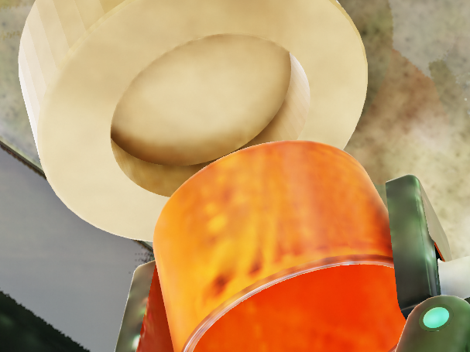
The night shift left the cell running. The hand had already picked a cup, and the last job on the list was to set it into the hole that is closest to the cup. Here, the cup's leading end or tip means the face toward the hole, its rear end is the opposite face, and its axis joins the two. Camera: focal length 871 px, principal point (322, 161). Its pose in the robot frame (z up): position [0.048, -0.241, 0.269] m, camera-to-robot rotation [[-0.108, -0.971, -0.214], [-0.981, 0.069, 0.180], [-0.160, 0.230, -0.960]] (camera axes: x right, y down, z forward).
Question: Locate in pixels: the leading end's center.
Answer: (262, 214)
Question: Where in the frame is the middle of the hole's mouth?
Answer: (214, 121)
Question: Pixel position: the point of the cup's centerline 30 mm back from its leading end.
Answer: (303, 324)
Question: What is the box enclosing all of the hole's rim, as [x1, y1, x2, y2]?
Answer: [110, 33, 310, 198]
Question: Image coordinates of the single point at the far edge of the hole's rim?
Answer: (245, 184)
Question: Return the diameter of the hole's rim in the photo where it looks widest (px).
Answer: 208 px
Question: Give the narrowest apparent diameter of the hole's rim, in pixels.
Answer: 154 px
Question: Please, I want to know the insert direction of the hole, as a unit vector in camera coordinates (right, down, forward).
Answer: [-0.38, -0.64, 0.67]
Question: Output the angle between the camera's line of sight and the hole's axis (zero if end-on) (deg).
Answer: 42°
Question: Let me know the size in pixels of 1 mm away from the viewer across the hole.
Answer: 2.9
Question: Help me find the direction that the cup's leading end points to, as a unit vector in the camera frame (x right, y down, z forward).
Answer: [-0.32, -0.71, 0.62]
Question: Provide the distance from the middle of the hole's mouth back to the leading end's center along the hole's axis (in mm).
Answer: 35.2 mm
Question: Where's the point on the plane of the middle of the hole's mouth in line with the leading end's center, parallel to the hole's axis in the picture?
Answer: (215, 119)
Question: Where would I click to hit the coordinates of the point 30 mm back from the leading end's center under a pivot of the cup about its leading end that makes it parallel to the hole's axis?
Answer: (312, 315)
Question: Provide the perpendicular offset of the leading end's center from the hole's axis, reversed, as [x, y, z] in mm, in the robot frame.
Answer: [-0.4, 0.4, -0.1]
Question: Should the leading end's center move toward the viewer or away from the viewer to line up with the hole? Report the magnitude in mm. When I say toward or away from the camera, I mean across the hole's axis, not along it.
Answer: Away, 0.3 mm
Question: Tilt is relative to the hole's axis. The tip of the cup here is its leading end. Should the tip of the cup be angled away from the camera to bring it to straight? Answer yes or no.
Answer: yes
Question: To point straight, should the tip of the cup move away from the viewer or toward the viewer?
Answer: away
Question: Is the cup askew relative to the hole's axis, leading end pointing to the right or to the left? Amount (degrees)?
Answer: Right, 5°
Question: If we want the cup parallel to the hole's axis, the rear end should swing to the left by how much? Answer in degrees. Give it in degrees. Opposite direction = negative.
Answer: -5
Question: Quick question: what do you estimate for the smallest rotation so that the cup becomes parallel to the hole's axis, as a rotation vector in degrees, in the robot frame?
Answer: [3, 4, 4]
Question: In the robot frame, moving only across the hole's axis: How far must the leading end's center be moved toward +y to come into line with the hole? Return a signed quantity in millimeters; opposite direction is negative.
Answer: 0.4
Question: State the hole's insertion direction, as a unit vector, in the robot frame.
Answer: [0.52, 0.45, -0.73]
